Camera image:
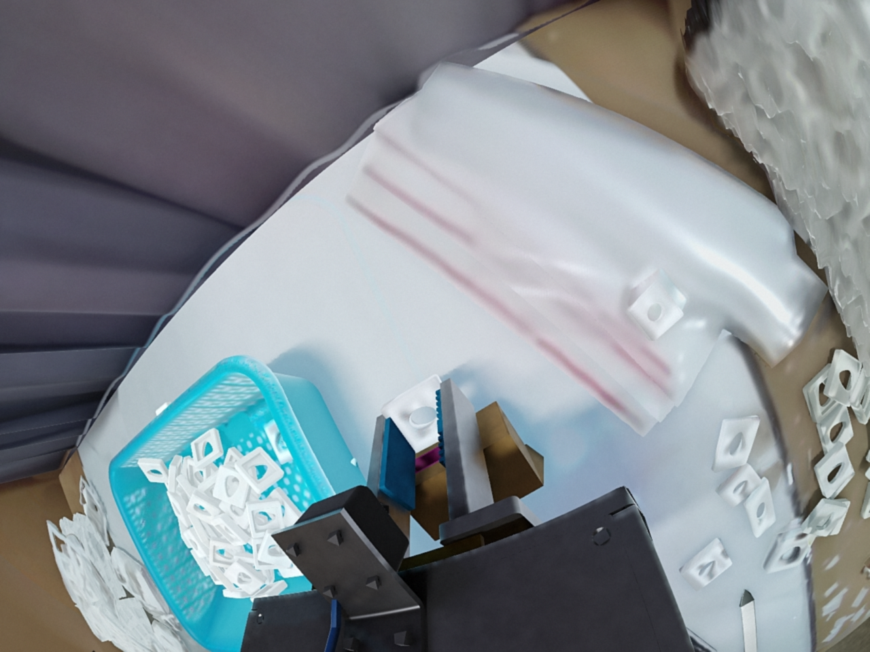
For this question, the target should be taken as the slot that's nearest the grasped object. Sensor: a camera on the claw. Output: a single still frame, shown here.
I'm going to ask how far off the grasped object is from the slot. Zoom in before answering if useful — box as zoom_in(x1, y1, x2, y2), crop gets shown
zoom_in(390, 370, 520, 500)
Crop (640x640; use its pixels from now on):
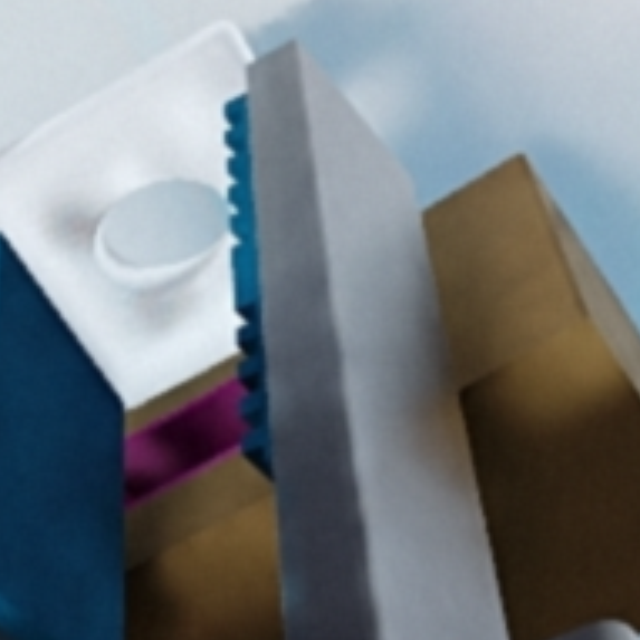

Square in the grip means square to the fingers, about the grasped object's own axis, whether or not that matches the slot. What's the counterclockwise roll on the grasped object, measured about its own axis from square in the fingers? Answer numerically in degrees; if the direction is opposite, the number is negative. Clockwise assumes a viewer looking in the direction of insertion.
5.5

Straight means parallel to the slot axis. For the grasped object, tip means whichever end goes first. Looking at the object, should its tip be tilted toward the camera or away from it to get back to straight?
away

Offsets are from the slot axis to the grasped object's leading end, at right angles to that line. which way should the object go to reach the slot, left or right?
left

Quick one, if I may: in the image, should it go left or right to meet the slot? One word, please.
left

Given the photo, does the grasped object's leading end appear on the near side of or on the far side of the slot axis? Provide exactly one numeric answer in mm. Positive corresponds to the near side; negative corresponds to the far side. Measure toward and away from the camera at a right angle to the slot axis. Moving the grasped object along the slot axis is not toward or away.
-0.5

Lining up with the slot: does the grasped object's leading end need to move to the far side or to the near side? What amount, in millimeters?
near side, 0.5 mm

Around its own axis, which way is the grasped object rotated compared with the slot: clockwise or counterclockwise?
clockwise

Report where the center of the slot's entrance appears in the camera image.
x=246, y=407

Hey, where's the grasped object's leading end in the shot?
x=245, y=337

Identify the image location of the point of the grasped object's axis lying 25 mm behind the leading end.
x=109, y=143

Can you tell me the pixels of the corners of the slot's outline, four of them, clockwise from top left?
x=98, y=457, x=396, y=291, x=408, y=349, x=92, y=522

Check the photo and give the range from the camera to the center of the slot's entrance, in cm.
19.6 cm

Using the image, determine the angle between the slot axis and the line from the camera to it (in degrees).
64.2°

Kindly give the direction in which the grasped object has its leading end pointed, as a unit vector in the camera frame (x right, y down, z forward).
[0.54, 0.84, 0.10]

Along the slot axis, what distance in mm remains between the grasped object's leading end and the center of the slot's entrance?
6.3 mm

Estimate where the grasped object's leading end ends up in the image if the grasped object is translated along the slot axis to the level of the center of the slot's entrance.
x=278, y=381
